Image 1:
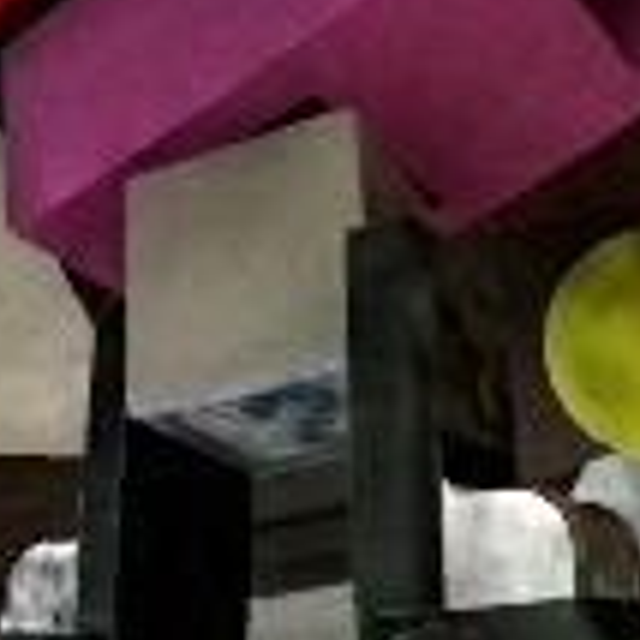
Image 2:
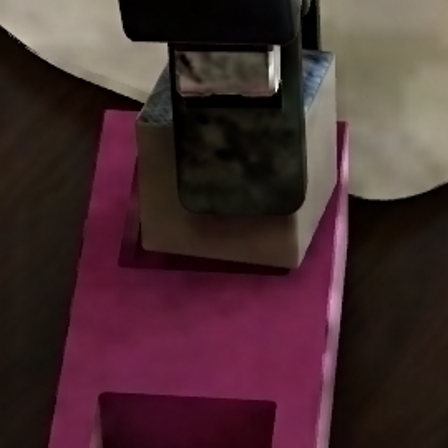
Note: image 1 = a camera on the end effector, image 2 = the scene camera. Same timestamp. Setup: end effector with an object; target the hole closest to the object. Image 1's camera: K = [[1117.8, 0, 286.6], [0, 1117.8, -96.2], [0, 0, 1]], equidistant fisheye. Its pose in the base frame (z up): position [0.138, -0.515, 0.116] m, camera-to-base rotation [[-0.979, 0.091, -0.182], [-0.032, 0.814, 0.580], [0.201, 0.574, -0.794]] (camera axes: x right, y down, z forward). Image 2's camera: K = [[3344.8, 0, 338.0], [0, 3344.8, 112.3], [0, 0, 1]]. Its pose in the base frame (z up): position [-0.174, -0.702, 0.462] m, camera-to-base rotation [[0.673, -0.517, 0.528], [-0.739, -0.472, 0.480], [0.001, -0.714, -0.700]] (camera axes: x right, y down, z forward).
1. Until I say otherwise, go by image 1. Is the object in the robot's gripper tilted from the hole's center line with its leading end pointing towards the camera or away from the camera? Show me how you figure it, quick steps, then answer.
If it were straight, the object would be seen about 52° from end-on
It's seen about 59° from end-on
Its rear end leans 59 - 52 = 7° away from the camera, so its leading end points towards the camera
=> Towards

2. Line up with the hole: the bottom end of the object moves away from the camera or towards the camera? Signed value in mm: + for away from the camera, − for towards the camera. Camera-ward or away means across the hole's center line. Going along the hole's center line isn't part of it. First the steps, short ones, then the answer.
Image 1: leading end at (289, 198), hole at (289, 212)
Image 2: leading end at (241, 216), hole at (211, 213)
Let g be the gap along the axis, d the offset away from image 1's camera, and s the offset to the right in image 1
s ≈ 0.5 mm
In image 1 it looks -1.5 mm out along the axis: 0.79 g + 0.61 d = -1.5
In image 2 it looks 5.2 mm across the axis (right is positive): -0.83 d - 0.56 s = 5.2
Solving: g = 3.2 mm, d = -6.6 mm
=> 6.6

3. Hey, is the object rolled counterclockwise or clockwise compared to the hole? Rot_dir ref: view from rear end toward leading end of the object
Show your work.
Across its leading end, its midline runs from (187, 230) to (398, 162)
Matched to the hole, that would run from (198, 238) to (389, 153)
So it's rolled about 10° clockwise
=> Clockwise

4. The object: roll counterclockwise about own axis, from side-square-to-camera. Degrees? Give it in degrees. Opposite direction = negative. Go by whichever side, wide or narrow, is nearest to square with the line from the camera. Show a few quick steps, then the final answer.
Across its leading end, its midline runs from (187, 230) to (398, 162)
Square to the camera, that would run from (173, 210) to (405, 184)
So it's rolled about 22° counterclockwise
=> 22

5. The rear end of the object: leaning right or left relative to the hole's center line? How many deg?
7 deg left

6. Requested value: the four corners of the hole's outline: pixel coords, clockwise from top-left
(117, 218), (311, 91), (447, 203), (270, 309)

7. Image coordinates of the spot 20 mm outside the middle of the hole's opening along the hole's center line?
(325, 349)

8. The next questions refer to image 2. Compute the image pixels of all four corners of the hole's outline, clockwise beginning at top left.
(135, 152), (303, 160), (290, 276), (117, 267)

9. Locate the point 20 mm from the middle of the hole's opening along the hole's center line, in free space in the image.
(208, 133)

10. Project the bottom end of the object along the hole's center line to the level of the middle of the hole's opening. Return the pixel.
(241, 228)

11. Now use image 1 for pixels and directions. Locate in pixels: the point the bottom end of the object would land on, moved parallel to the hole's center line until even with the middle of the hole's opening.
(284, 178)

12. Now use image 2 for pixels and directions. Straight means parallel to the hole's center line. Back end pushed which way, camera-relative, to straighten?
Toward the camera.

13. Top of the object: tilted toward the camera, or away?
Away
